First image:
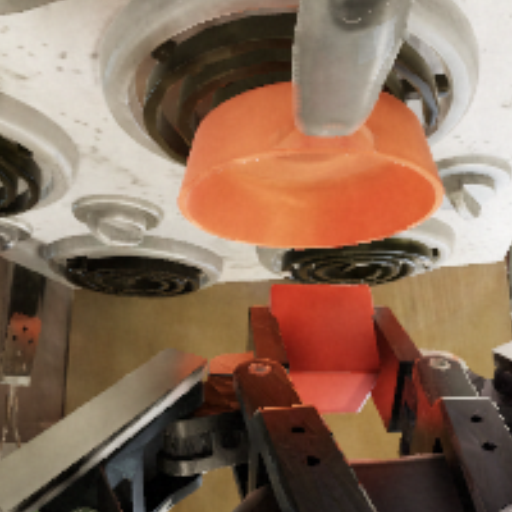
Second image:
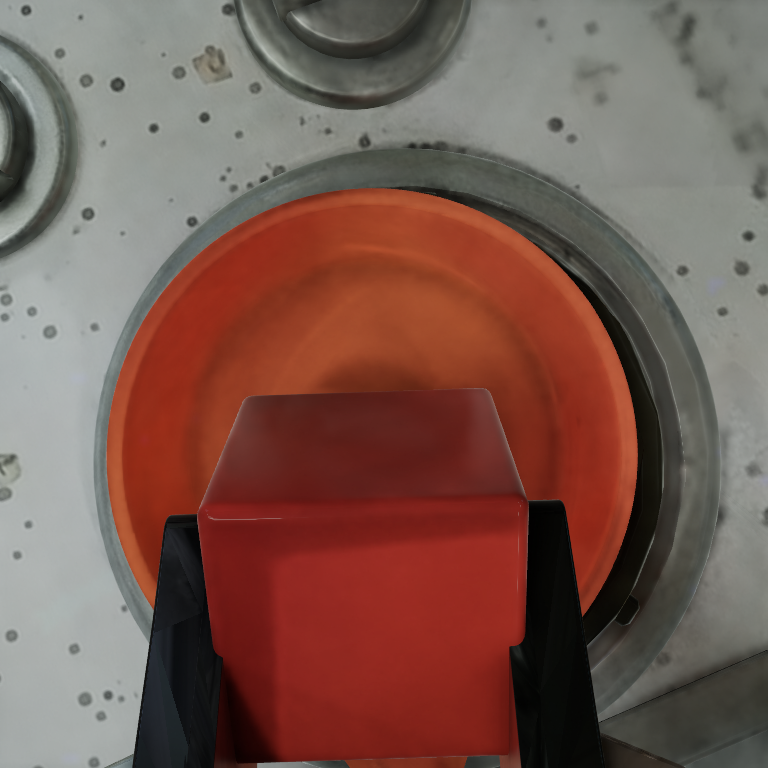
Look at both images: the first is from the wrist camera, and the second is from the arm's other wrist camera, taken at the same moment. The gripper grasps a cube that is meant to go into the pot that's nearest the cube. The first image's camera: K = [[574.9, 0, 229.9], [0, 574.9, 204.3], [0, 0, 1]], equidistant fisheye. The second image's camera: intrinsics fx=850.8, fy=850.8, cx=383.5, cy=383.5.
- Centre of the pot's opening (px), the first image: (311, 209)
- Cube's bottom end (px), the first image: (313, 310)
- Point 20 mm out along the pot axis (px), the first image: (313, 267)
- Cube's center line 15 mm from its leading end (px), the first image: (317, 352)
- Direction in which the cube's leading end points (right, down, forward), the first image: [0.00, -0.73, 0.68]
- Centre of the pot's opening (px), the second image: (370, 454)
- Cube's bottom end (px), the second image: (371, 497)
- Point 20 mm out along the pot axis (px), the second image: (366, 462)
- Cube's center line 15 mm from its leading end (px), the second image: (370, 562)
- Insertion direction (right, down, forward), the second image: [0.01, 0.03, 1.00]
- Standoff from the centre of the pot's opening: 34.7 mm
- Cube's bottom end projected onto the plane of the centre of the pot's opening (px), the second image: (375, 475)
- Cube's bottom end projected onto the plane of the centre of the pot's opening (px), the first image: (311, 205)
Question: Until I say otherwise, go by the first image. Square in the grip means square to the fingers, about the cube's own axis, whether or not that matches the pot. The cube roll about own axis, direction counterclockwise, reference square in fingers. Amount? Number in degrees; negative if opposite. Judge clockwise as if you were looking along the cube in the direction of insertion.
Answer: -1
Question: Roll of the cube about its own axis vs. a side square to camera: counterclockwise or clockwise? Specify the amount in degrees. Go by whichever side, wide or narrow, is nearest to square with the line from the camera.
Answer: 12° clockwise
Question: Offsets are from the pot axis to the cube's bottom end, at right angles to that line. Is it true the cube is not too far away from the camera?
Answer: Yes
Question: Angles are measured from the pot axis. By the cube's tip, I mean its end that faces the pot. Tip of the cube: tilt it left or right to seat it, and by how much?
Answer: Right by 4°
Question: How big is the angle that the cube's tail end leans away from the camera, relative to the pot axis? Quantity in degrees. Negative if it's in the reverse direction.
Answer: -22
